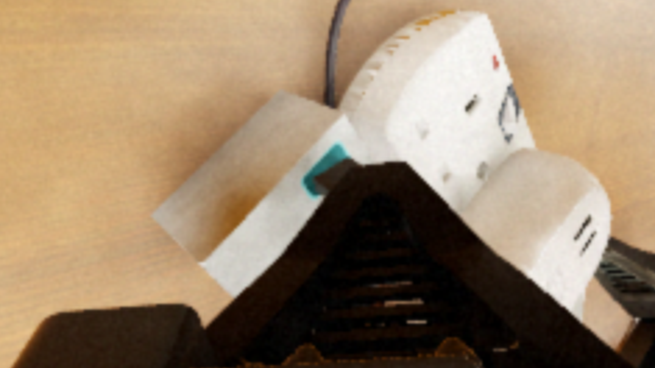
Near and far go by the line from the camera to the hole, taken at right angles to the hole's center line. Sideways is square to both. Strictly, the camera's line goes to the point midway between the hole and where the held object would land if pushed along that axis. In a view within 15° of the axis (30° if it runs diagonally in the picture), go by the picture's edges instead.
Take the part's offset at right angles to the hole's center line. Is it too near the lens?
Yes
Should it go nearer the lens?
No
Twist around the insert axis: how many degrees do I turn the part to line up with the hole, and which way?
16°, counterclockwise
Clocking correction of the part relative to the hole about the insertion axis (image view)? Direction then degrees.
CCW 16 deg
